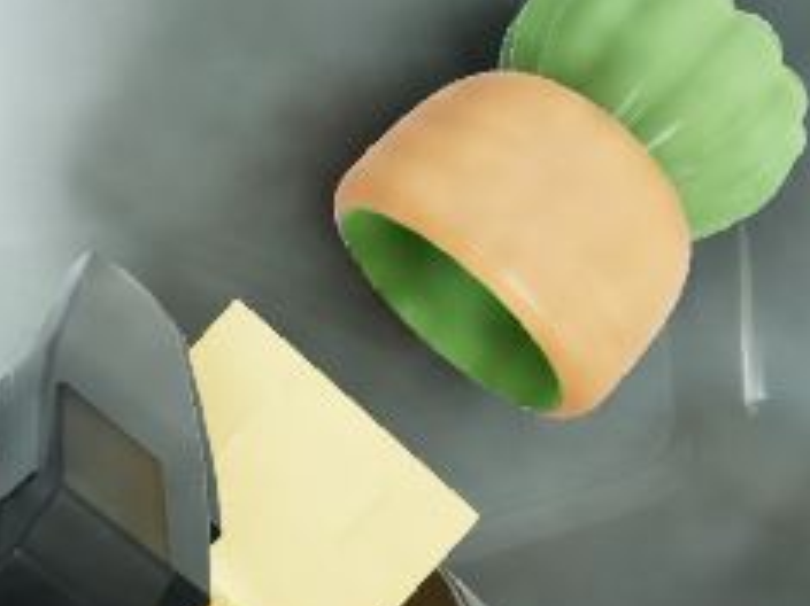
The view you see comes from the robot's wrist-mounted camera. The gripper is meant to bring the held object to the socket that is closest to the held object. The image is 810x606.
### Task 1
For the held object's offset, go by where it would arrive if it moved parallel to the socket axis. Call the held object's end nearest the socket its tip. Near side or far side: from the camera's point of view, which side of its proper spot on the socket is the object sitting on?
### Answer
Near side
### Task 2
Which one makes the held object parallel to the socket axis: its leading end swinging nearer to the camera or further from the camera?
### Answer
Further
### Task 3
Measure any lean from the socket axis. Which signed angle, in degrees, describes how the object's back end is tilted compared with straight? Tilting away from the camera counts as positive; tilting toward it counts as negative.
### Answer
+11°
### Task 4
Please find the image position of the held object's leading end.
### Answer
(357, 405)
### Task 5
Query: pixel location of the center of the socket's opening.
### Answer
(449, 311)
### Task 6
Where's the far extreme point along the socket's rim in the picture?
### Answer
(424, 338)
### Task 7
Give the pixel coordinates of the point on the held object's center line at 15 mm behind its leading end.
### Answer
(249, 527)
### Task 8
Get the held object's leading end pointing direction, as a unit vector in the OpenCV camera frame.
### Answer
[0.66, -0.75, 0.00]
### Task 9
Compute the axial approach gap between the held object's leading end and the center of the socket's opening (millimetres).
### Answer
17.9 mm
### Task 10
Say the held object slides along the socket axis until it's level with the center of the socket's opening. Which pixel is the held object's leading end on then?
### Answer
(483, 268)
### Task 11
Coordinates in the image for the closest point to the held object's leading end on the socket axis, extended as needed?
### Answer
(337, 433)
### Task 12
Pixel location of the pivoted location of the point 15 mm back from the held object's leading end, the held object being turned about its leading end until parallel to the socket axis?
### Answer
(247, 526)
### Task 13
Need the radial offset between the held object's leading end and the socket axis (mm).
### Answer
18.3 mm
